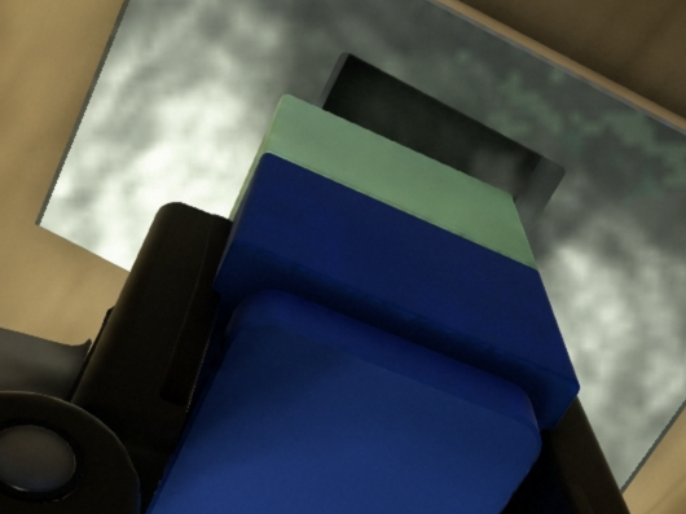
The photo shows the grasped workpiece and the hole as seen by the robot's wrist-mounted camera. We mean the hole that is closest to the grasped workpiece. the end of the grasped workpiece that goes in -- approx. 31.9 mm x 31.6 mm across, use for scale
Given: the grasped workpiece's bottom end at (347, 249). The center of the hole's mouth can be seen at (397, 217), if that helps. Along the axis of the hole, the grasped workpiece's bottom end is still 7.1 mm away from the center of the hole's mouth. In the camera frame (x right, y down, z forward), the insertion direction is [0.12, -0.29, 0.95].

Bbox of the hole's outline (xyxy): [238, 50, 569, 369]
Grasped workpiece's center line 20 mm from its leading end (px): (345, 331)
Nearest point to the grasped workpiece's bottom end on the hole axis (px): (393, 233)
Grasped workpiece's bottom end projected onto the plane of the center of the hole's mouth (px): (353, 232)
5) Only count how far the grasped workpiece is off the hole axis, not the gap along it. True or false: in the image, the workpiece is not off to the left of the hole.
False
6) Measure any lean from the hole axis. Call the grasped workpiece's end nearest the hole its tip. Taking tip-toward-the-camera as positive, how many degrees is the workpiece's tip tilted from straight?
5 degrees
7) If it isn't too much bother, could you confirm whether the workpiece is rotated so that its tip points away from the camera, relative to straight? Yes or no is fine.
No
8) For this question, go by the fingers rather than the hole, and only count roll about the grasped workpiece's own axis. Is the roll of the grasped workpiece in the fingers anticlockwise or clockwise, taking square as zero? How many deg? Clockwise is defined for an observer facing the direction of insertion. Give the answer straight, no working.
1 degree clockwise
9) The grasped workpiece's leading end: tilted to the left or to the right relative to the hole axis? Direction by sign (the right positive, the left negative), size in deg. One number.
-7
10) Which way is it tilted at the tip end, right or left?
left
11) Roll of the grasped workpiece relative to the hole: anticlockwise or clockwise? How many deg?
2 degrees anticlockwise
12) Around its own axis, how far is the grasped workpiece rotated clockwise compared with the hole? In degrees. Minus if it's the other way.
-2
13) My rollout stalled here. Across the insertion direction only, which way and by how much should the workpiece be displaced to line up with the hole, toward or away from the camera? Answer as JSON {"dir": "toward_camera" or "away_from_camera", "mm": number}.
{"dir": "toward_camera", "mm": 3.8}
